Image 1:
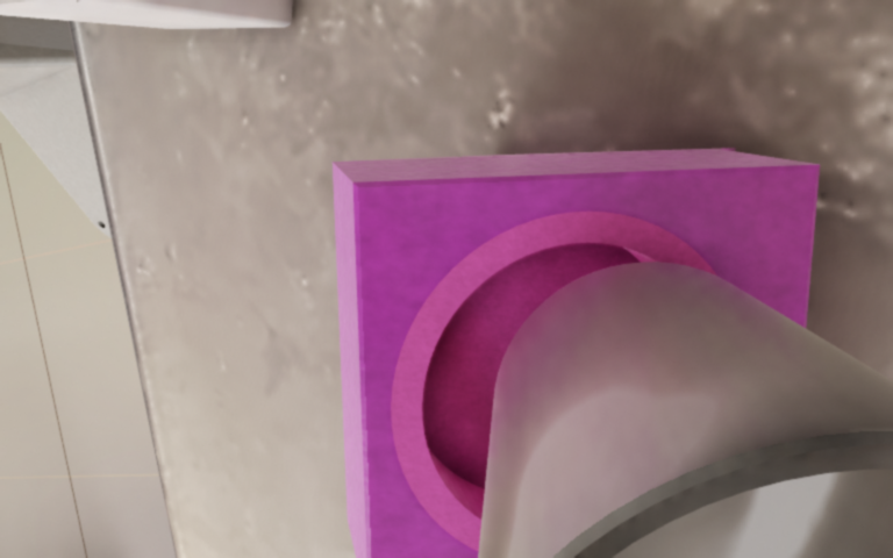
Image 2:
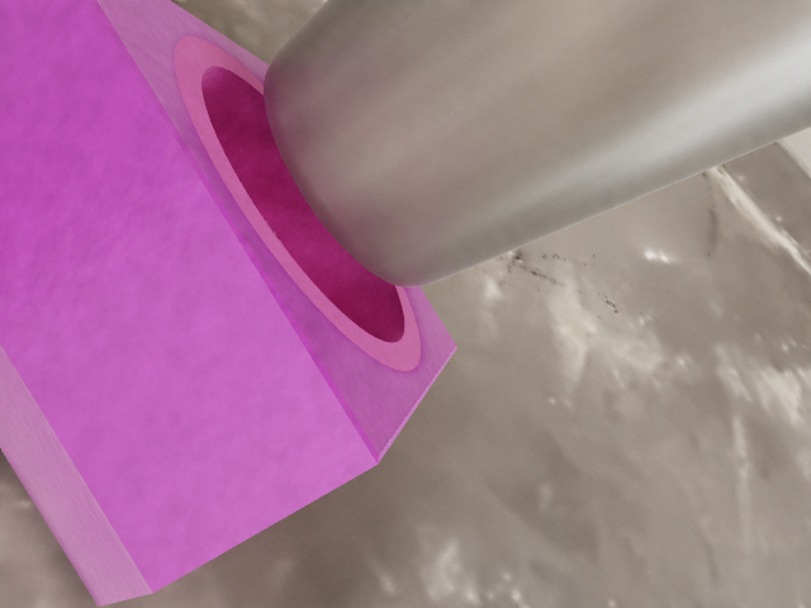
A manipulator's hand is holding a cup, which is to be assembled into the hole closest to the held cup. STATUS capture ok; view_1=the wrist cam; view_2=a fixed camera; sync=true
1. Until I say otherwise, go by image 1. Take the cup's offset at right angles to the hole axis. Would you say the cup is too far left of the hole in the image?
No

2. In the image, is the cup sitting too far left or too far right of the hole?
Right

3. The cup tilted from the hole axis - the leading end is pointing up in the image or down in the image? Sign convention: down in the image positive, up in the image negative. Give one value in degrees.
-4

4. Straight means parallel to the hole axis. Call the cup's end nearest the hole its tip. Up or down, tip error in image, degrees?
Up 4°

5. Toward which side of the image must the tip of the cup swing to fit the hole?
Left

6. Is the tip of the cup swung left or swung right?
It's swung right.

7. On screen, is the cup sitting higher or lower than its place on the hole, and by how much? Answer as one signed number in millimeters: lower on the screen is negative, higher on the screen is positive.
+3.1 mm

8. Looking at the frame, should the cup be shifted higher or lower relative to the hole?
Lower
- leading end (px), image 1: (636, 394)
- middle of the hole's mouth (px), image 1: (576, 397)
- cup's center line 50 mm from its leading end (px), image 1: (705, 531)
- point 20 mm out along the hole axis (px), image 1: (613, 433)
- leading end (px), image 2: (353, 174)
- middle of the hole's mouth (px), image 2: (315, 205)
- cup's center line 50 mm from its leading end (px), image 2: (553, 42)
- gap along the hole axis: 8.8 mm
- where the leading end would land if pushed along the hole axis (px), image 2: (322, 196)
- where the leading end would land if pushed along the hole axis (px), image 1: (619, 380)
